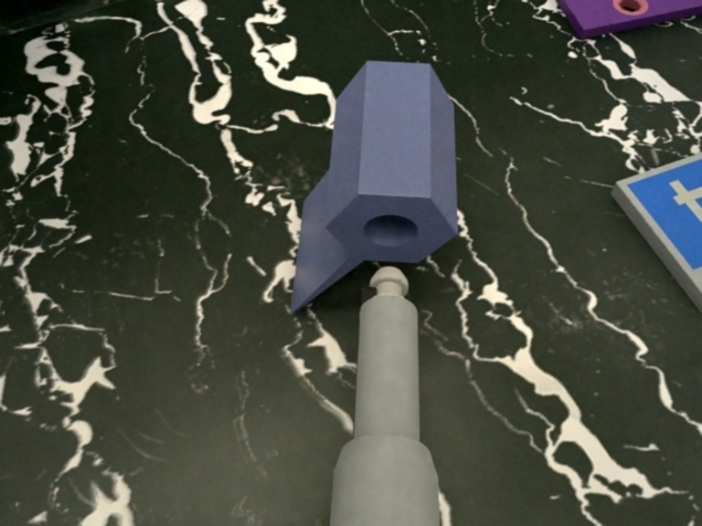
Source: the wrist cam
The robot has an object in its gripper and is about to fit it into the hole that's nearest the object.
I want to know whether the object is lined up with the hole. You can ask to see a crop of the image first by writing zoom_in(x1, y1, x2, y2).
zoom_in(190, 150, 520, 480)
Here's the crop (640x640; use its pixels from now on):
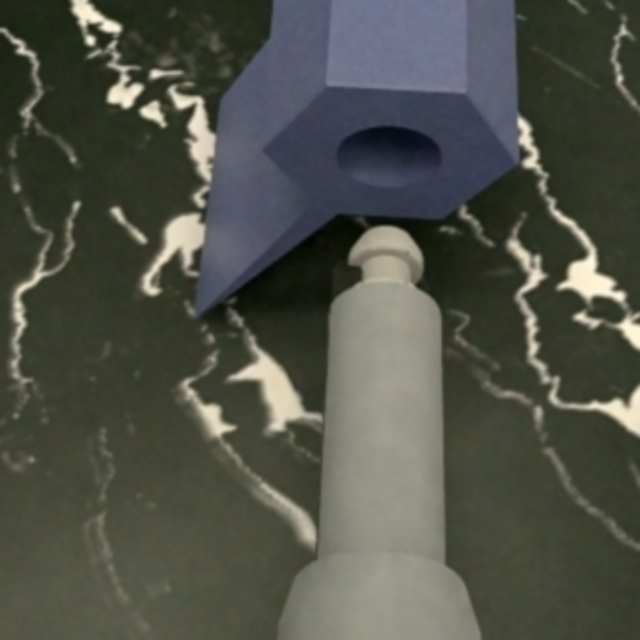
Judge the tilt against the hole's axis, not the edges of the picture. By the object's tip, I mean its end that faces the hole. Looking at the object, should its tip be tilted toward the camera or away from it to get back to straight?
toward
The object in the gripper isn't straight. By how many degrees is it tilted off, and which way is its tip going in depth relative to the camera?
10°, tip away from the camera
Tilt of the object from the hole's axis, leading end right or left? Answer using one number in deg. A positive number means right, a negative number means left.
-1
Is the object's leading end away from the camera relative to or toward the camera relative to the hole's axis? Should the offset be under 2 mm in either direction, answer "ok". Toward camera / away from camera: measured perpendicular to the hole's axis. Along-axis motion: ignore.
ok
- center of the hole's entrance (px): [389, 157]
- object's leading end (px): [386, 242]
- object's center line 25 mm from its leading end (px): [383, 378]
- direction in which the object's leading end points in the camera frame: [0.05, -0.74, 0.67]
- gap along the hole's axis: 15 mm
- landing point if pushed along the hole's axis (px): [388, 158]
